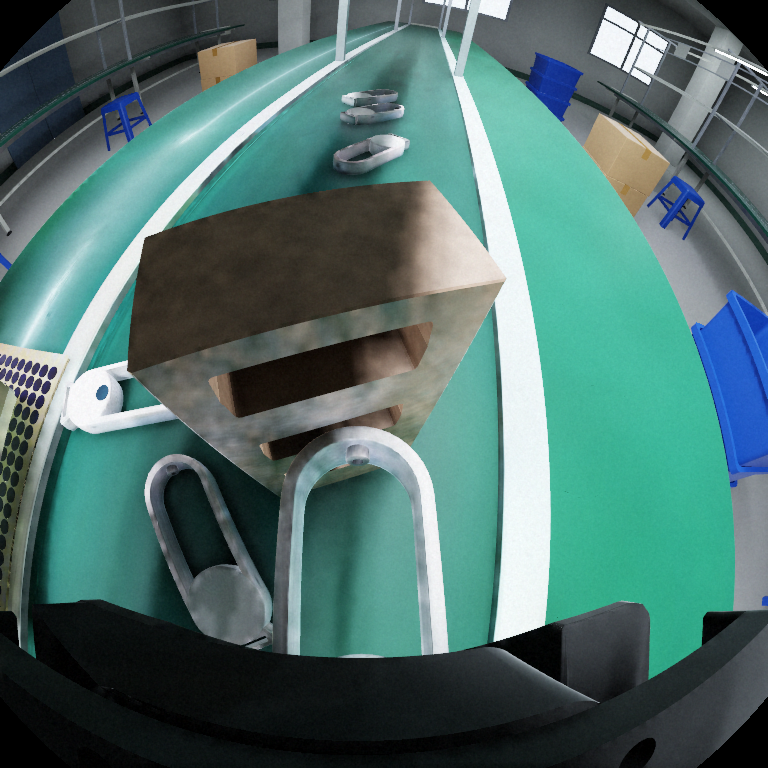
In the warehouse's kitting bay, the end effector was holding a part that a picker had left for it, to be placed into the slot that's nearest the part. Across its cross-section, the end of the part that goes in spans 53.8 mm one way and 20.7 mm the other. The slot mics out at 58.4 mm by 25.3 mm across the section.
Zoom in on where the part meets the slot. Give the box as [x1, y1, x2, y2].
[90, 300, 500, 710]
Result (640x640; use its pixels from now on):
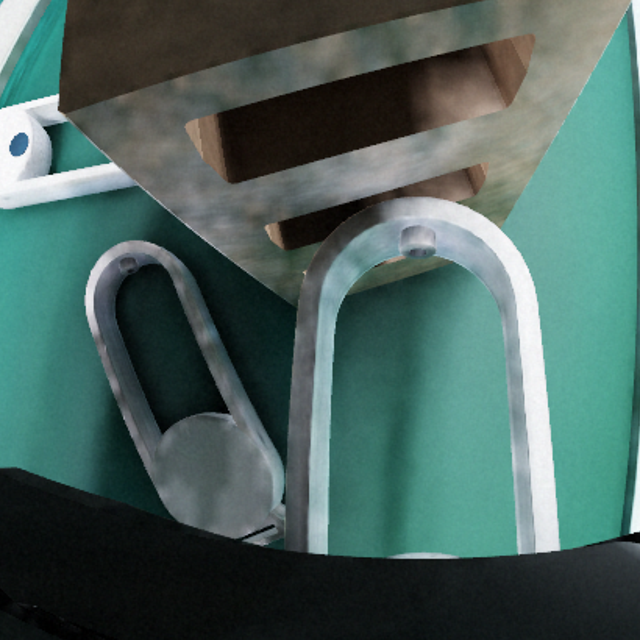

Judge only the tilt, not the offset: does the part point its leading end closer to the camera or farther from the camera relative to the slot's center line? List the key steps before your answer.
If it were straight, the part would be seen about 74° from end-on
It's seen about 61° from end-on
Its tail end leans 74 - 61 = 13° closer to the camera, so its leading end points farther from the camera
=> farther

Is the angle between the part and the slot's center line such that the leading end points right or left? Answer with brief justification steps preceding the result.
Leading end at (418, 212)
50 mm back along its center line: (419, 410)
If it were straight, that would be at (486, 400)
The difference has a component of 65.3 px left
At about 4.42 px/mm, that's 65.3 / 4.42 = 14.8 mm
Its tail end leans asin(14.8 / 50) = 17° that way, so its leading end points right
=> right
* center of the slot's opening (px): (380, 210)
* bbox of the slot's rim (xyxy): [259, 159, 493, 252]
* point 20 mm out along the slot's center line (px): (404, 283)
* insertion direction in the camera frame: [-0.34, -0.86, 0.39]
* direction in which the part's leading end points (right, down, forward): [-0.04, -0.79, 0.62]
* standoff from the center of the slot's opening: 3.7 mm
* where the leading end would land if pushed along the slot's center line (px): (413, 199)
